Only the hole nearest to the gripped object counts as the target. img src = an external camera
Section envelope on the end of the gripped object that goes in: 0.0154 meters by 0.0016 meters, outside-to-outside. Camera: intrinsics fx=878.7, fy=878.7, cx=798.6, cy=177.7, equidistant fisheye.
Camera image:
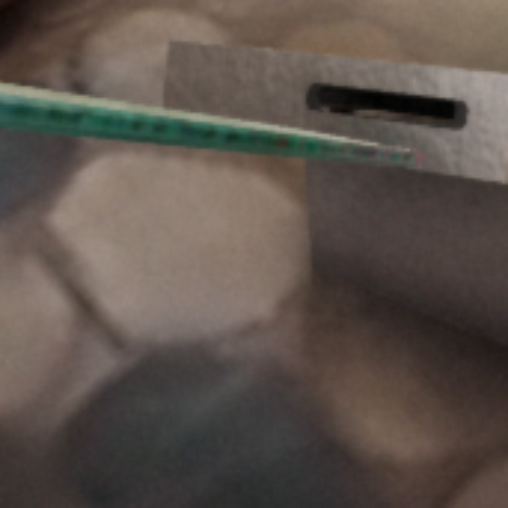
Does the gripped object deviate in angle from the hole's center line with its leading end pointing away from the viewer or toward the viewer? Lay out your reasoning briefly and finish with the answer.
If it were straight, the gripped object would be seen about 33° from end-on
It's seen about 31° from end-on
Its rear end leans 33 - 31 = 2° toward the viewer, so its leading end points away from the viewer
Answer: away

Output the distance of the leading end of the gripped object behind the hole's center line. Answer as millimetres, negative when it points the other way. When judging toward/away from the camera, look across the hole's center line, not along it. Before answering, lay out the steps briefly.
Leading end at (355, 148), hole at (382, 105)
Gap along the axis ≈ 3.0 mm
Pushed straight in, it lands at (372, 147)
Its miss has a component of 11.1 px away from the viewer
Scale that way ≈ 8.55 px/mm
Offset = 11.1 / 8.55 = 1.3 mm
Answer: 1.3

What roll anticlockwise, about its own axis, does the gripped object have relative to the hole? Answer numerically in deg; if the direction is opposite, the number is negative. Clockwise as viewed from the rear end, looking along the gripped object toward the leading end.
-2

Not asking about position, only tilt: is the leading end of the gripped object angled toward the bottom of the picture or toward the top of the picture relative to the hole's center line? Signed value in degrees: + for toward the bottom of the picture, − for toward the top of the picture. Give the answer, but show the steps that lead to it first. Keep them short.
Leading end at (355, 148)
30 mm back along its center line: (136, 117)
If it were straight, that would be at (124, 166)
The difference has a component of 47.9 px toward the top of the picture
At about 15.61 px/mm, that's 47.9 / 15.61 = 3.1 mm
Its rear end leans asin(3.1 / 30) = 6° that way, so its leading end points toward the bottom of the picture
Answer: 6

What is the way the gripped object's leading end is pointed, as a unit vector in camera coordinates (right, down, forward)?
[0.03, 0.04, 1.00]
